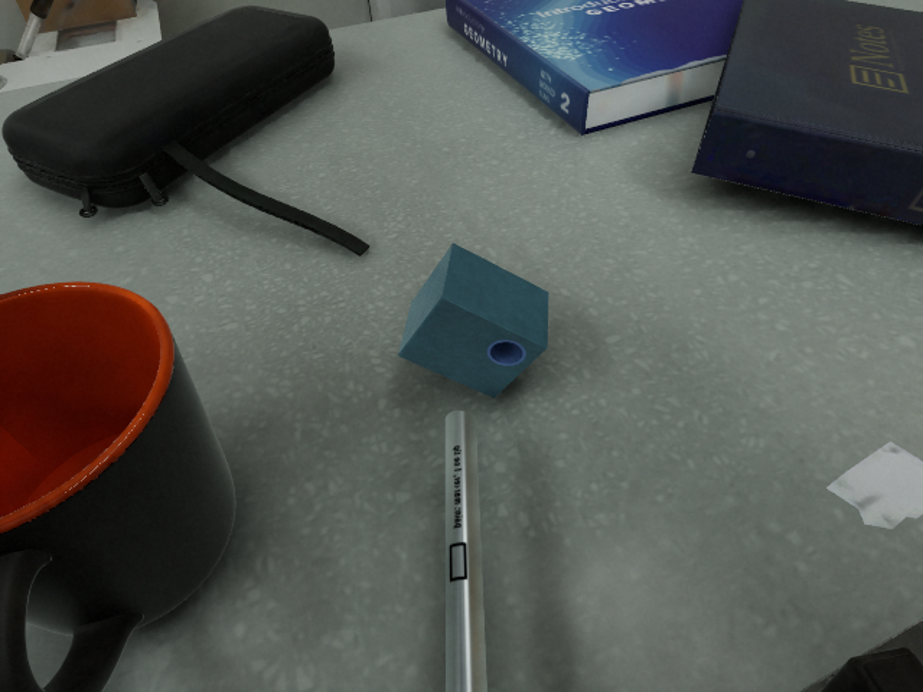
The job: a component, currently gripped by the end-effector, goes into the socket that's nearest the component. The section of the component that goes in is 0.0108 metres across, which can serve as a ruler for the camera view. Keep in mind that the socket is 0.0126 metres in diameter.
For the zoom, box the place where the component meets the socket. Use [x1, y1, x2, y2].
[320, 340, 570, 590]
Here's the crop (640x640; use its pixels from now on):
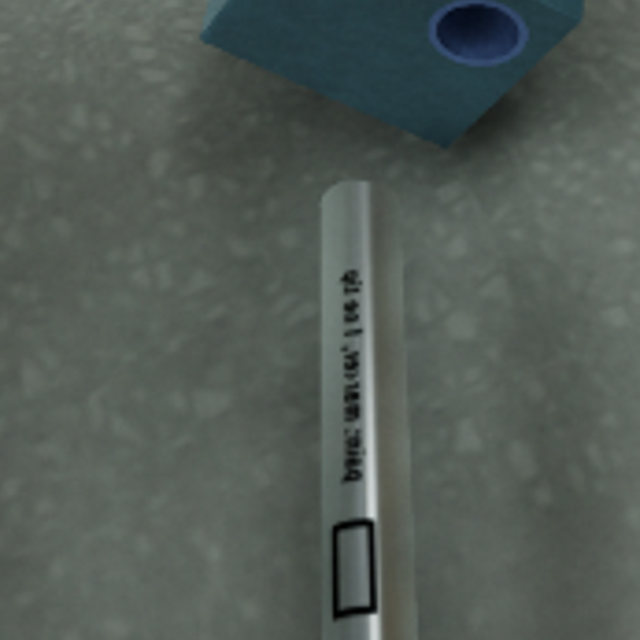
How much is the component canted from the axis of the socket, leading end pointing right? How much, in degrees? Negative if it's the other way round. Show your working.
Leading end at [359, 197]
50 mm back along its center line: [368, 556]
If it were straight, that would be at [308, 551]
The difference has a component of 60.1 px right
At about 8.69 px/mm, that's 60.1 / 8.69 = 6.9 mm
Its rear end leans asin(6.9 / 50) = 8° that way, so its leading end points left
Answer: -8
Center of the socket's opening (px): [477, 33]
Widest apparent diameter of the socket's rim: 83 px
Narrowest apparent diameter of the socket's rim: 55 px
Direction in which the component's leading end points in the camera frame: [-0.02, -0.75, 0.67]
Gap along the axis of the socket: 33.0 mm
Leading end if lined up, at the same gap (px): [462, 211]
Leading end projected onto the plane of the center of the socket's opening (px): [385, 20]
